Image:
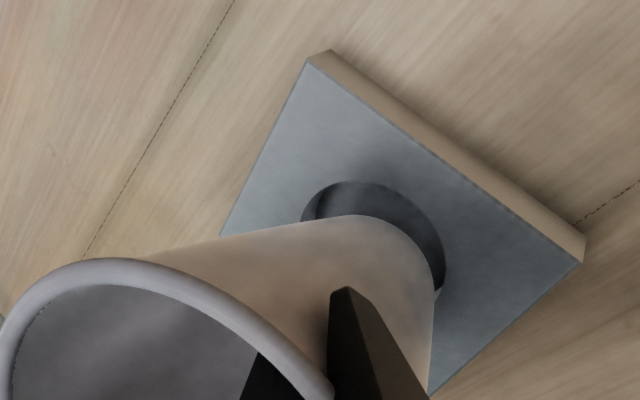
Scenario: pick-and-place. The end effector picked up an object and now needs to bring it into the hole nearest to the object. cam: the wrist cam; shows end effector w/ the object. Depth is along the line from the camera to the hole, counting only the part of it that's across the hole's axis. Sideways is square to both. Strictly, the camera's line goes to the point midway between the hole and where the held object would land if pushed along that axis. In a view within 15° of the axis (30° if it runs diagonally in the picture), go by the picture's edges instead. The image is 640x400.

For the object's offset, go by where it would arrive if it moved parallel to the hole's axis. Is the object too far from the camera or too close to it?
Too far from the camera, by 6.5 mm.
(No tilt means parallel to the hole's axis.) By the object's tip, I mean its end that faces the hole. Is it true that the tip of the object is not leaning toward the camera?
Yes
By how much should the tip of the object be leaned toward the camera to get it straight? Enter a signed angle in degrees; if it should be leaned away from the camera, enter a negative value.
9°
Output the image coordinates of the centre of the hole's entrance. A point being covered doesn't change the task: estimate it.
(367, 254)
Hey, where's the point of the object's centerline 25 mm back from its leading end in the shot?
(339, 309)
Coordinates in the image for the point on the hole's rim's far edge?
(331, 299)
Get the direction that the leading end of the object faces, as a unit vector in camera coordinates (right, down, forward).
[0.42, -0.25, 0.87]
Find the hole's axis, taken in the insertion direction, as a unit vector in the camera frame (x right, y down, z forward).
[0.46, -0.39, 0.80]
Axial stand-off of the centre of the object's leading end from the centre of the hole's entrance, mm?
6.8 mm
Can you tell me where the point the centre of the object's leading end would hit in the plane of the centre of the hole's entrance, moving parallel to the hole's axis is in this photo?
(371, 274)
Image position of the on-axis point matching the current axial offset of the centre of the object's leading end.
(360, 262)
